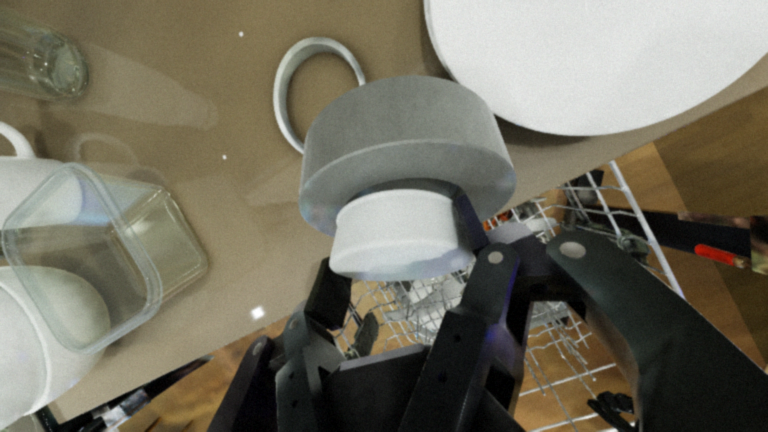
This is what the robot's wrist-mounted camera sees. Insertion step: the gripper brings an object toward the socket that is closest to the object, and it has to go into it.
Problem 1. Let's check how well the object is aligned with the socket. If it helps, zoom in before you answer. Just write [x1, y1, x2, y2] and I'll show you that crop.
[240, 70, 490, 320]
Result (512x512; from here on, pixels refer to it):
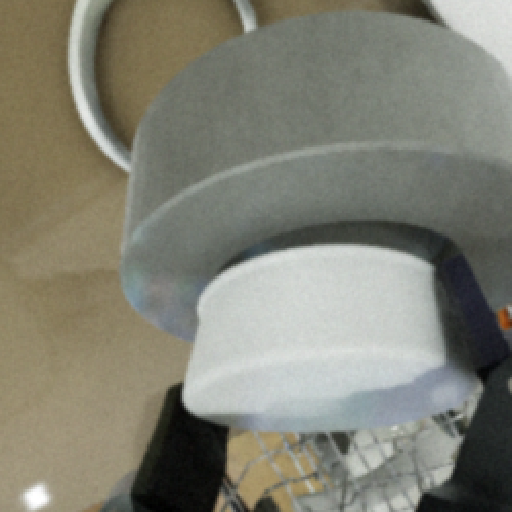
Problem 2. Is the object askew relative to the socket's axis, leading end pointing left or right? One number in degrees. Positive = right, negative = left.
1
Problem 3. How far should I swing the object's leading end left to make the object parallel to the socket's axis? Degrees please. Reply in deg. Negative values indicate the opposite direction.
1
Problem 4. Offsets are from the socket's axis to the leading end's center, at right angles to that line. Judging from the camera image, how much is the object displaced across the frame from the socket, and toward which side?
5 mm toward the left
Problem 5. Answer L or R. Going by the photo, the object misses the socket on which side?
L
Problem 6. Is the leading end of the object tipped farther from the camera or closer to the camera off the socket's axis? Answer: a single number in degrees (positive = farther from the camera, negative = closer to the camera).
1
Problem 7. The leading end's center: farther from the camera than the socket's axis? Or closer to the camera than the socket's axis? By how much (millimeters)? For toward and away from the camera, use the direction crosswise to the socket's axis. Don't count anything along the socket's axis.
closer, 4 mm
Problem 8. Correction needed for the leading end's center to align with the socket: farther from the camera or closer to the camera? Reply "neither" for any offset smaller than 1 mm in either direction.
farther
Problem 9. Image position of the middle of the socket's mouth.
(338, 293)
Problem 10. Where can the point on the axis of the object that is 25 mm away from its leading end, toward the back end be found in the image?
(328, 392)
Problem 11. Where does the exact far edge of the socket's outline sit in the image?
(341, 337)
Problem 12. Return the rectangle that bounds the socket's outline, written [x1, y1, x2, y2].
[210, 220, 468, 338]
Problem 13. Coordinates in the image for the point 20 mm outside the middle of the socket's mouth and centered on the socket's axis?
(345, 358)
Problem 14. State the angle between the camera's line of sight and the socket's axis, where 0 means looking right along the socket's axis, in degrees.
64°
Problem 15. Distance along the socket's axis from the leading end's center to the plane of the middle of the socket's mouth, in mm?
5 mm
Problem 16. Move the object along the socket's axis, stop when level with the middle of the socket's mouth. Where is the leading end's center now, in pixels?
(321, 289)
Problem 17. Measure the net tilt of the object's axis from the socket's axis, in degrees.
2°
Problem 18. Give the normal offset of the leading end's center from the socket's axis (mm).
6 mm
